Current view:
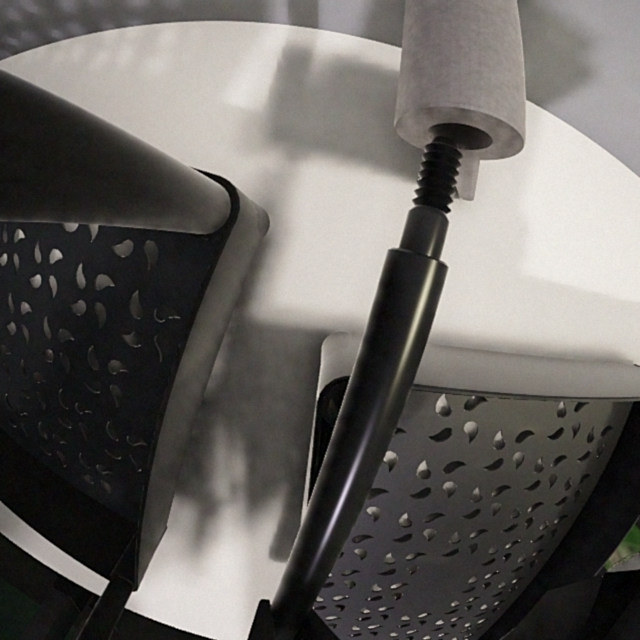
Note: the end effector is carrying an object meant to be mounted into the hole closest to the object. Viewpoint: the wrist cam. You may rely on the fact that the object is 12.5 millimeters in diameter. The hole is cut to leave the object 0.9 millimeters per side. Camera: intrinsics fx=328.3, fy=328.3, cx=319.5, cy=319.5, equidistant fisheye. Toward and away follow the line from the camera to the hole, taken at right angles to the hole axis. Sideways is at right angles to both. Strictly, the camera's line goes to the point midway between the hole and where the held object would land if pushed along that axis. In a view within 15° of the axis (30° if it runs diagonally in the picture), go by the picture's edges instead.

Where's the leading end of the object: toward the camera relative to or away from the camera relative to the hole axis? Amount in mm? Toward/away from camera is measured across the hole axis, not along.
3 mm toward

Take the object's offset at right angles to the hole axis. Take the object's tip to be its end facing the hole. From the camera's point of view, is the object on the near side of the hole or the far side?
The near side.

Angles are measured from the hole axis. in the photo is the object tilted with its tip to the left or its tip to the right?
right

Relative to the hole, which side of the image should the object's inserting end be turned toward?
Left

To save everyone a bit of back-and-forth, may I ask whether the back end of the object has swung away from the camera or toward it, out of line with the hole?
Toward

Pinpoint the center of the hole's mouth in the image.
(459, 137)

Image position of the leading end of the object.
(445, 142)

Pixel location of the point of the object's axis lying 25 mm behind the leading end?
(418, 256)

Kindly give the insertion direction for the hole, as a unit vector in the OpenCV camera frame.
[0.14, -0.97, -0.21]

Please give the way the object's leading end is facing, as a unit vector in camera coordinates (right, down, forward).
[0.26, -0.95, -0.16]

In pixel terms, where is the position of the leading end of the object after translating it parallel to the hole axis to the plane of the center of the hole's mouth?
(446, 130)

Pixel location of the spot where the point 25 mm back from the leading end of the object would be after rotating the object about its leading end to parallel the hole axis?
(430, 259)

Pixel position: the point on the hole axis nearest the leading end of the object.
(458, 148)
